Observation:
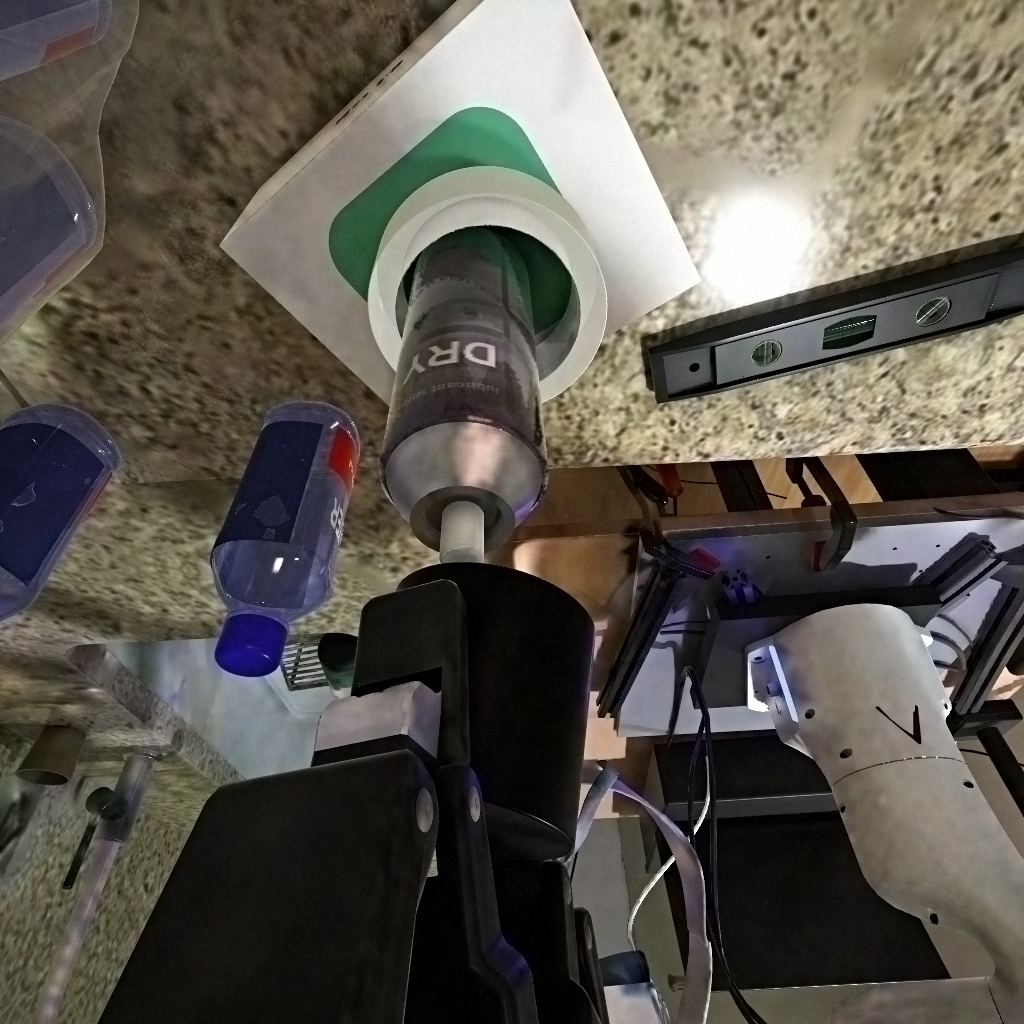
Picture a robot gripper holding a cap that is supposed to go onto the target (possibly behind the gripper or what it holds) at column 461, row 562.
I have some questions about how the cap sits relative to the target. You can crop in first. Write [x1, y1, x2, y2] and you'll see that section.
[330, 490, 650, 810]
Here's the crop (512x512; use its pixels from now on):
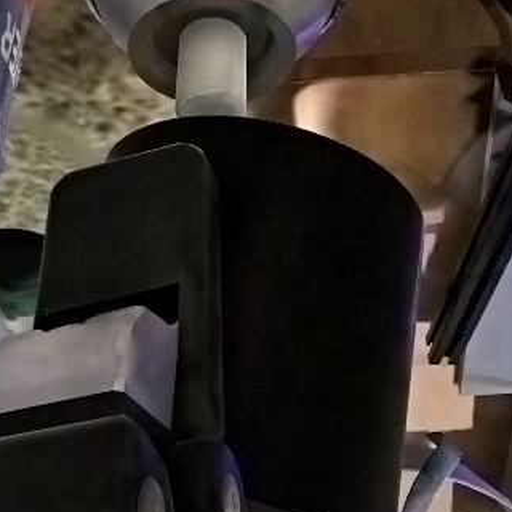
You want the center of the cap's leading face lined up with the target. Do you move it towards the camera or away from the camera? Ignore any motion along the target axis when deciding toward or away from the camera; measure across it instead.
towards
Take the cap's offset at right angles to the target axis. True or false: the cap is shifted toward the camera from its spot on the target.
False
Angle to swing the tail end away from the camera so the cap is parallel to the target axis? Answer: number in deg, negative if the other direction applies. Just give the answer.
-2.8
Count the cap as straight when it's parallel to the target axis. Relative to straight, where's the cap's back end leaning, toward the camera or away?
It's leaning away from the camera.
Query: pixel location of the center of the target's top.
(210,115)
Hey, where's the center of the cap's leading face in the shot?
(261,211)
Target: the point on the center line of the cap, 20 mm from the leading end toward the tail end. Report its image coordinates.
(233,332)
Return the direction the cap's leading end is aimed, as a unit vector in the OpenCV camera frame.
[0.18, -0.75, 0.64]
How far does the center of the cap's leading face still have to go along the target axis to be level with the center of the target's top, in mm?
17 mm
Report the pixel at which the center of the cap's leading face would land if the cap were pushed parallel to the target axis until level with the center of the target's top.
(260,123)
